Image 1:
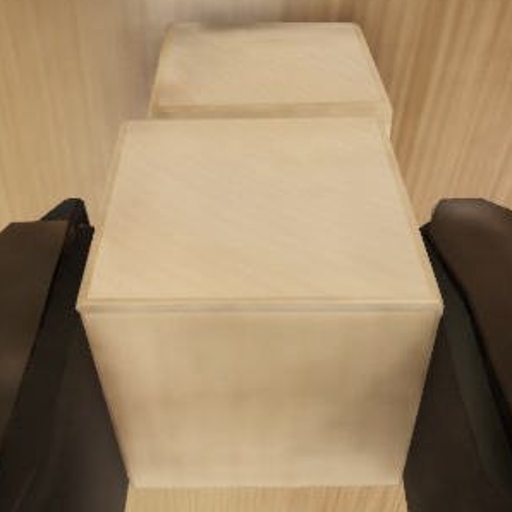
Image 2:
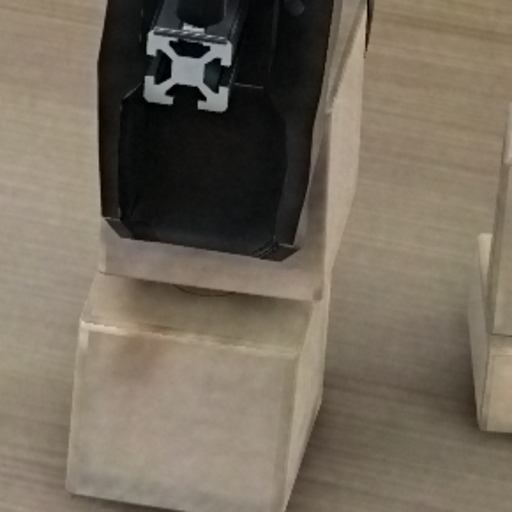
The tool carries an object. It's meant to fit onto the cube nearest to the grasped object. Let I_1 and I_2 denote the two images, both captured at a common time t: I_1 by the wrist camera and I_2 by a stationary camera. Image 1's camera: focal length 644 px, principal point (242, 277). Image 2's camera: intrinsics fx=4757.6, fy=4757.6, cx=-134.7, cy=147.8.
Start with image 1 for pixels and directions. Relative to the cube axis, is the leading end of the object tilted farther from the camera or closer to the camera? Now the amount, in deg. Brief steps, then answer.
Leading end at (257, 220)
20 mm back along its center line: (259, 333)
If it were straight, that would be at (262, 331)
The difference has a component of 1.3 px farther from the camera
At about 6.47 px/mm, that's 1.3 / 6.47 = 0.2 mm
Its tail end leans asin(0.2 / 20) = 1° that way, so its leading end points closer to the camera
So: Closer, 1°

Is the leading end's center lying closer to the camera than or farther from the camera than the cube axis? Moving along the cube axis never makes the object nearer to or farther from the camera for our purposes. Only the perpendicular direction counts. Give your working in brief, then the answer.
Image 1: leading end at (257, 220), cube at (271, 206)
Image 2: leading end at (229, 228), cube at (209, 270)
Let g be the gap along the axis, d the offset away from image 1's camera, and s the offset to the right in image 1
s ≈ -2.0 mm
In image 1 it looks 1.6 mm out along the axis: 0.58 g + 0.82 d + 0.02 s = 1.6
In image 2 it looks 5.8 mm out along the axis: 0.83 g + 0.05 d - 0.56 s = 5.8
Solving: g = 5.8 mm, d = -2.1 mm
So: Closer

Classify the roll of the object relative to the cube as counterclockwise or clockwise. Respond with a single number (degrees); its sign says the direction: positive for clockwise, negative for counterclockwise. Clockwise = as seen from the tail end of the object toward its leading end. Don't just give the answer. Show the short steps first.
Across its leading end, its midline runs from (139, 223) to (376, 216)
Matched to the cube, that would run from (139, 222) to (376, 217)
So it's rolled about 0°
So: 0
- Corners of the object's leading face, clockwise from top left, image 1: (120, 119), (389, 110), (365, 300), (154, 305)
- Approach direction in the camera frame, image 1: [-0.01, -0.66, 0.75]
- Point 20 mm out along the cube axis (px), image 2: (219, 144)
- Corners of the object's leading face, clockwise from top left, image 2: (137, 152), (357, 183), (325, 308), (95, 275)
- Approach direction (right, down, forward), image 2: [-0.03, 0.84, 0.55]
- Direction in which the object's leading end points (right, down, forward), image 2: [-0.02, 0.85, 0.53]
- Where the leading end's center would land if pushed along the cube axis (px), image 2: (225, 264)
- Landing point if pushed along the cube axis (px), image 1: (256, 195)

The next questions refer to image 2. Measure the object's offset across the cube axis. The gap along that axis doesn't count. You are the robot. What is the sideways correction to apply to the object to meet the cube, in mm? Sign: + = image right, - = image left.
-2.2 mm

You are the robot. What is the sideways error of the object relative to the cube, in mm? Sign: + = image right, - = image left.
+2.2 mm

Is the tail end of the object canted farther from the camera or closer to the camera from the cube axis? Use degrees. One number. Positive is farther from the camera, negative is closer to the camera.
1
